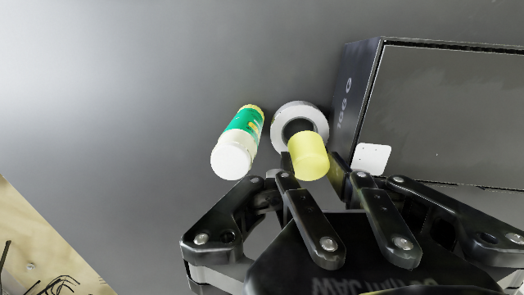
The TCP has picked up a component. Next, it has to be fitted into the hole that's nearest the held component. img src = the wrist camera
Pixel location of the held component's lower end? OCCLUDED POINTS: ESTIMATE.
[305, 144]
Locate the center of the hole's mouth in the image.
[299, 134]
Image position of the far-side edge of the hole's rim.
[303, 148]
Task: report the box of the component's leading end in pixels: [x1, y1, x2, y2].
[287, 130, 322, 157]
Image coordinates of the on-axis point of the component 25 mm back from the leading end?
[309, 165]
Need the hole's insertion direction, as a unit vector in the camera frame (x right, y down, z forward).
[0.07, -0.39, 0.92]
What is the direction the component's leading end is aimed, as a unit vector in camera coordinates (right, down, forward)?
[0.02, -0.65, 0.76]
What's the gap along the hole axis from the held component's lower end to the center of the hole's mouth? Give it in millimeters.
Hard to tell at this size: about 21 to 44 mm. A closer look would settle it.
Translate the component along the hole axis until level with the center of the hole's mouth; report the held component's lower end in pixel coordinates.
[301, 133]
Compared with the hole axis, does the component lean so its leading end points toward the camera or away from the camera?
Toward
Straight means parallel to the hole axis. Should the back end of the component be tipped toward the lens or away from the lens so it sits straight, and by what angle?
Toward the lens, 17°
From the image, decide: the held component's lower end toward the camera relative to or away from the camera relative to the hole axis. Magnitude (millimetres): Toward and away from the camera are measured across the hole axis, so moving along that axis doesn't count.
0 mm
